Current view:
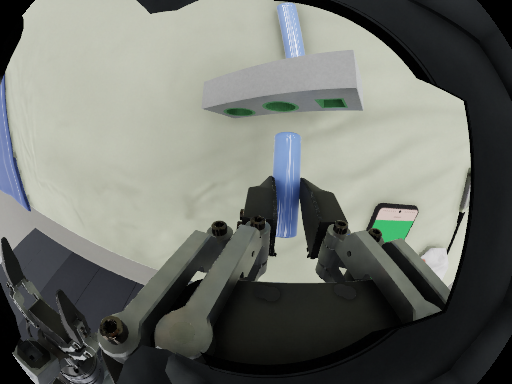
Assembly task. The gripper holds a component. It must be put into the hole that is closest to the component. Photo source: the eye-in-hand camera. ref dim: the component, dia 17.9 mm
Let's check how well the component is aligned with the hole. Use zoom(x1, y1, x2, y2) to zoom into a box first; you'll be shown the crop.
zoom(200, 50, 370, 220)
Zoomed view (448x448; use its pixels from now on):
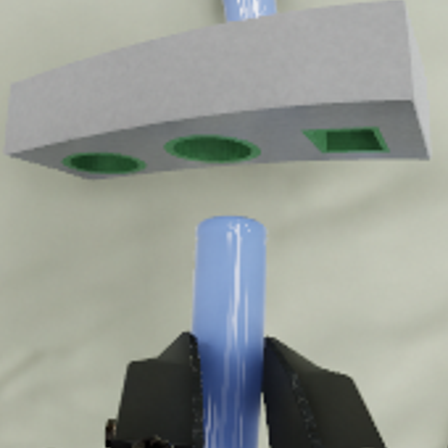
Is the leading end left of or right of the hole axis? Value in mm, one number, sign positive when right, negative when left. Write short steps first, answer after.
Leading end at (231, 226), hole at (212, 150)
Gap along the axis ≈ 19.8 mm
Pushed straight in, it lands at (234, 151)
Its miss has a component of 21.9 px right
Scale that way ≈ 3.92 px/mm
Offset = 21.9 / 3.92 = 5.6 mm
Final answer: 5.6
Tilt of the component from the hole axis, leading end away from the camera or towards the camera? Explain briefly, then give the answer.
If it were straight, the component would be seen about 81° from end-on
It's seen about 71° from end-on
Its back end leans 81 - 71 = 10° towards the camera, so its leading end points away from the camera
Final answer: Away
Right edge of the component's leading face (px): (267, 228)
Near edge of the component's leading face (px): (232, 214)
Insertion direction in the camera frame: [0.05, -0.99, -0.13]
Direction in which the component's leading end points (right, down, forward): [0.06, -1.00, 0.04]
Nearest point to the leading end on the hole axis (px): (209, 224)
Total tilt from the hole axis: 10°
